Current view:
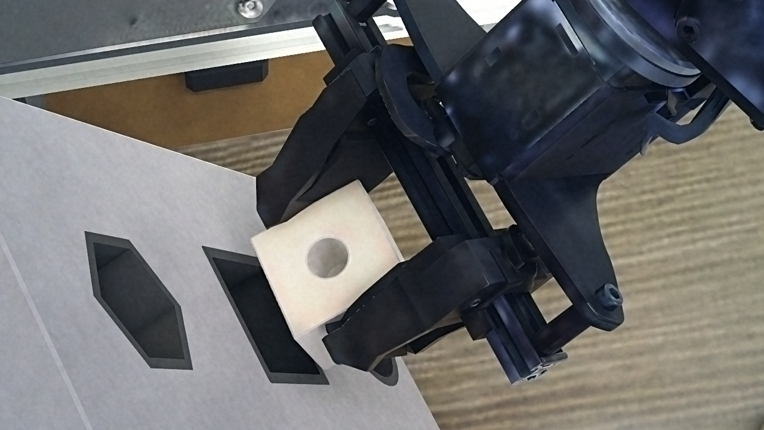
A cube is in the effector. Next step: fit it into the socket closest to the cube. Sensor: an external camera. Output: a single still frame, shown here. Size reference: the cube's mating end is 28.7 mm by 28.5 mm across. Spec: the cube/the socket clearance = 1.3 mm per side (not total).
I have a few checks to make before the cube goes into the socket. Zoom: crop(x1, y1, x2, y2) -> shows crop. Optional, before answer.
crop(200, 150, 470, 420)
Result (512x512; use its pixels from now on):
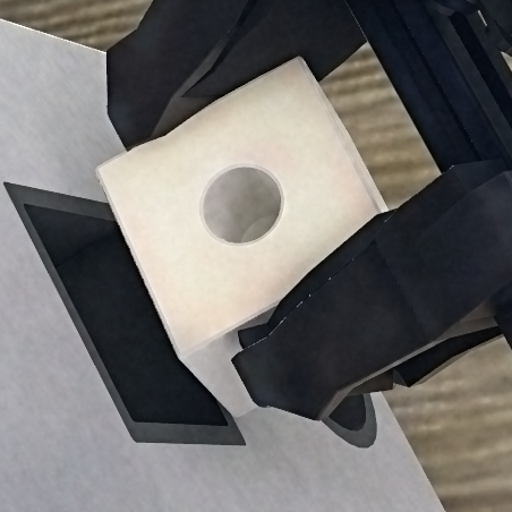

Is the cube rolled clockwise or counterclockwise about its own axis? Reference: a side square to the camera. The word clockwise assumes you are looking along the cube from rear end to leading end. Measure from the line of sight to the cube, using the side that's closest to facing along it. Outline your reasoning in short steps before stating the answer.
Across its leading end, its midline runs from (119, 206) to (207, 391)
Square to the camera, that would run from (110, 199) to (215, 395)
So it's rolled about 23° clockwise
Answer: clockwise

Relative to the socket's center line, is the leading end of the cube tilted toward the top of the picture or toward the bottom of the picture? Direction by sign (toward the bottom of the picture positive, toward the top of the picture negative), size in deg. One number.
-4

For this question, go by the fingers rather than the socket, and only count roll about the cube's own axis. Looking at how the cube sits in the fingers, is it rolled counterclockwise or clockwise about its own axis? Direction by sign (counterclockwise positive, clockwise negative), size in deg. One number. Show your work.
Across its leading end, its midline runs from (119, 206) to (207, 391)
Square in the fingers, that would run from (116, 202) to (210, 394)
So it's rolled about 6° clockwise
Answer: -6

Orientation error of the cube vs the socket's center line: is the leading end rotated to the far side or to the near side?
near side

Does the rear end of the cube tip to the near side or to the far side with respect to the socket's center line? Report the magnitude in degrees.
far side, 12 degrees

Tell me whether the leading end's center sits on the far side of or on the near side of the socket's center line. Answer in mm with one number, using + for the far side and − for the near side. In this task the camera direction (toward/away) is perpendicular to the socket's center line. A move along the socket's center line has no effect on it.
-0.3

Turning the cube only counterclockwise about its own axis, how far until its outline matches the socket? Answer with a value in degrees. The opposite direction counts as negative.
8

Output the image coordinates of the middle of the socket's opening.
(128, 317)

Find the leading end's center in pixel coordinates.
(162, 297)

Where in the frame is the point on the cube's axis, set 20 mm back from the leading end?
(300, 223)

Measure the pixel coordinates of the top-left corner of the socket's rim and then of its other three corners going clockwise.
(21, 203), (124, 223), (229, 426), (132, 421)

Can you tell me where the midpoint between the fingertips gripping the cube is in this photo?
(229, 249)

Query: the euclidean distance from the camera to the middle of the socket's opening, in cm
38.7 cm

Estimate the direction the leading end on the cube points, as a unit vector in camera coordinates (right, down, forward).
[-0.88, 0.47, 0.02]

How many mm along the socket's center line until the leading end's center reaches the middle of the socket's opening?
5.5 mm
